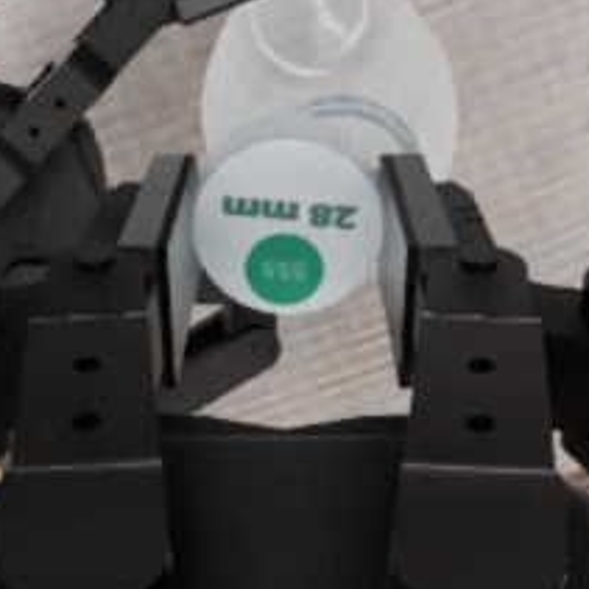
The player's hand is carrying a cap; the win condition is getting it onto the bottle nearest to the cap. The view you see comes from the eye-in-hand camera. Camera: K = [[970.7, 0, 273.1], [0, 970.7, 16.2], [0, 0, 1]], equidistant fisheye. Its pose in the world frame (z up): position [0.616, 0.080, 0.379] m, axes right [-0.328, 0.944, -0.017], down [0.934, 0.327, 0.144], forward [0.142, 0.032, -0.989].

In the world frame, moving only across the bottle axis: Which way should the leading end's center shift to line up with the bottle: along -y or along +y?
+y
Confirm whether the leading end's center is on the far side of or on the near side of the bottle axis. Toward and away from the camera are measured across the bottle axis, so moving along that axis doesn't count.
Near side
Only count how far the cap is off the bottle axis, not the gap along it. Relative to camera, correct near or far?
Far
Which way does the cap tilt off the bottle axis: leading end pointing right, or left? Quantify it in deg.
0 deg
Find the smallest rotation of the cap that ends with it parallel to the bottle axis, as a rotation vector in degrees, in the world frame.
[0, 0, 0]
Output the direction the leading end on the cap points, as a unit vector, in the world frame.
[0.01, 0.00, -1.00]
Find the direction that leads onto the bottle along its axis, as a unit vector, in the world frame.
[0.00, 0.00, -1.00]
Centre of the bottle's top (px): (345, 207)
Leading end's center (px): (288, 201)
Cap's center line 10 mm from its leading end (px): (288, 221)
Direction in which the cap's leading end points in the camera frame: [0.01, -0.14, 0.99]
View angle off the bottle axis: 20 deg
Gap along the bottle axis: 4.2 mm
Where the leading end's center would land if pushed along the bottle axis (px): (288, 193)
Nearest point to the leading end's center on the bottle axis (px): (346, 215)
